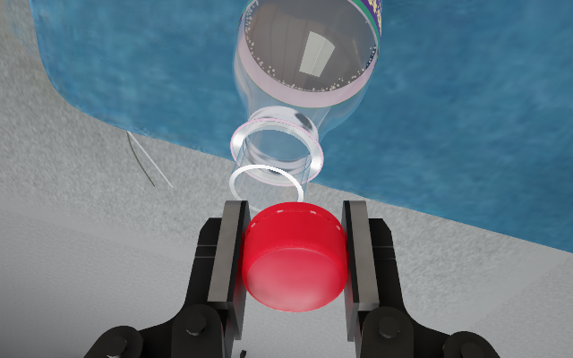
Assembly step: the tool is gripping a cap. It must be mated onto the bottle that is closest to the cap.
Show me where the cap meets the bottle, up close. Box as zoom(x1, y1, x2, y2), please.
zoom(150, 88, 420, 358)
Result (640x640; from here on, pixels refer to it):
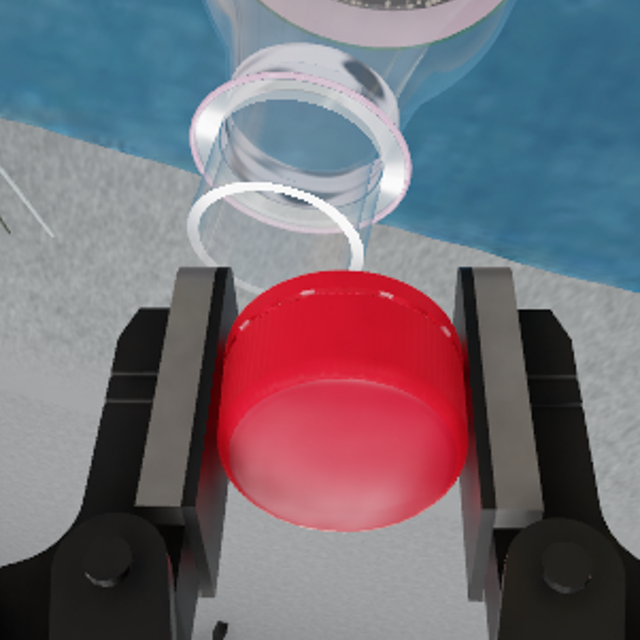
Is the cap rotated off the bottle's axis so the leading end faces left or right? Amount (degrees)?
Left, 7 deg
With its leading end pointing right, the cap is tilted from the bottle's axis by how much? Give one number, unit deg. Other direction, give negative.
-7
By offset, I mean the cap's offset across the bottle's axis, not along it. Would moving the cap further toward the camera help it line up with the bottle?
Yes
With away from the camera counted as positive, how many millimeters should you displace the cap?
-1.7 mm
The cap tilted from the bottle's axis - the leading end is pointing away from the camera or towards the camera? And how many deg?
Away, 14 deg
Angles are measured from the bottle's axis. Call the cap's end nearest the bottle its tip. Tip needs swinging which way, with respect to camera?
Toward the camera.
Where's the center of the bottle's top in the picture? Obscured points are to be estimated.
(274, 244)
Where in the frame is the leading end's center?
(343, 359)
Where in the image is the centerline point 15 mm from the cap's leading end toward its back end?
(342, 447)
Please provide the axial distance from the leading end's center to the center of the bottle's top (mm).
14.4 mm
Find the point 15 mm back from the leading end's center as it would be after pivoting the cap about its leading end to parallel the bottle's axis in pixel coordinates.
(321, 461)
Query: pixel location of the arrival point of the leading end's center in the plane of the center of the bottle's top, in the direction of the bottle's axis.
(361, 274)
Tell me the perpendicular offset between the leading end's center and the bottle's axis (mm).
12.7 mm
